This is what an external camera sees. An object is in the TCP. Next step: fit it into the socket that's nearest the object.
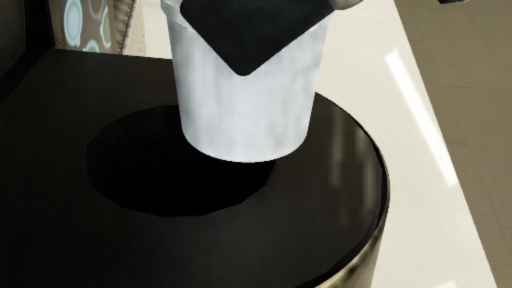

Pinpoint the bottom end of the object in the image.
x=244, y=131

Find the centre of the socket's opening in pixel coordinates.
x=181, y=154

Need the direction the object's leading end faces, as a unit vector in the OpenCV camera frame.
[-0.03, 0.84, 0.55]

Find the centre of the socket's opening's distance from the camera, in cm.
17.9 cm

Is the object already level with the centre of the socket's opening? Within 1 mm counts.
no

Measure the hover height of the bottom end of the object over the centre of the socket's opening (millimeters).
8 mm

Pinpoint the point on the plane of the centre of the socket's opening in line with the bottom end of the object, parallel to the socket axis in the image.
x=243, y=153

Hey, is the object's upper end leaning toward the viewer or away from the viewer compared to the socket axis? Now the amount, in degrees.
away, 1.9 degrees

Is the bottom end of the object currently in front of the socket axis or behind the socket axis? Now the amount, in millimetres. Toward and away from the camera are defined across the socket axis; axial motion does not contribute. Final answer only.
behind, 1 mm

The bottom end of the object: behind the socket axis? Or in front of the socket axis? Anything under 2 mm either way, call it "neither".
neither

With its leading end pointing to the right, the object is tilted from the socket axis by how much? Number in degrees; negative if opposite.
1.1
